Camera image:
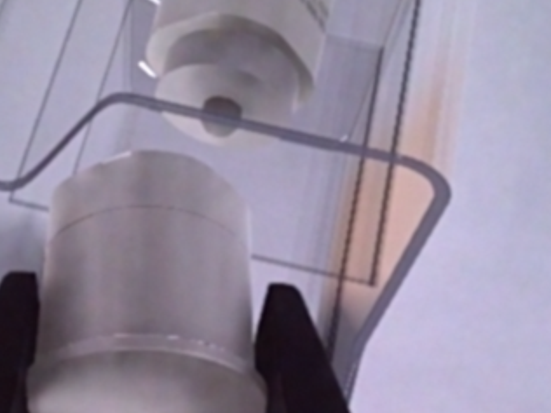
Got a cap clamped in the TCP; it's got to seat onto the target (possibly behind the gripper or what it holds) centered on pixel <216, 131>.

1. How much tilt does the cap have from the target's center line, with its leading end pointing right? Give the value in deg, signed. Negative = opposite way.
-11
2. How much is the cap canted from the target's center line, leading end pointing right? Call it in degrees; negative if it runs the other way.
-11
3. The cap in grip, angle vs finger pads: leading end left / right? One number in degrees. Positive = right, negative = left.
0
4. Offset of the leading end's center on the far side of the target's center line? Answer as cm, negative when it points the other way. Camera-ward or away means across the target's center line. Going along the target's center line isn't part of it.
-0.79
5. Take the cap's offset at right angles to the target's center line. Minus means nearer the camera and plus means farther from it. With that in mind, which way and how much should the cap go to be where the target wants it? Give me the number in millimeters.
+7.9 mm
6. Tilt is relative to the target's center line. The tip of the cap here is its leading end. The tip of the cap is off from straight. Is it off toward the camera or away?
away
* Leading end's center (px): [150, 214]
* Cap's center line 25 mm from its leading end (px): [144, 399]
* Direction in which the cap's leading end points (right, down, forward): [0.00, -0.84, 0.54]
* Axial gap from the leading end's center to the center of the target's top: 1.91 cm
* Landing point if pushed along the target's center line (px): [185, 88]
